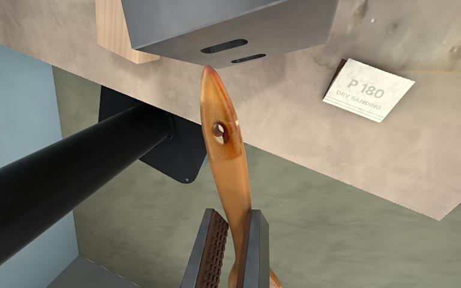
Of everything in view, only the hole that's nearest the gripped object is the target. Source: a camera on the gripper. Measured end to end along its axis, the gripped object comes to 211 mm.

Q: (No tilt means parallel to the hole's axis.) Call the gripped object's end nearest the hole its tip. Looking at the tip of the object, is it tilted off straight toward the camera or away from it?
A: Toward
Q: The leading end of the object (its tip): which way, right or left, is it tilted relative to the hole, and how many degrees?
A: Left, 2.0°
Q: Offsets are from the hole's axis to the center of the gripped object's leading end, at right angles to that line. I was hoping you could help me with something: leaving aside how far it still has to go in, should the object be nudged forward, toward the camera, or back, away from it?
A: back
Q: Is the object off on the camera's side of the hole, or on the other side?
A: the camera's side
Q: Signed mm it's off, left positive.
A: 9.6 mm
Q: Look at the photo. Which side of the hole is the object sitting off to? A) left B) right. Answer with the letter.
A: A
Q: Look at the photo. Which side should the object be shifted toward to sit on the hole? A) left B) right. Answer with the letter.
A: B
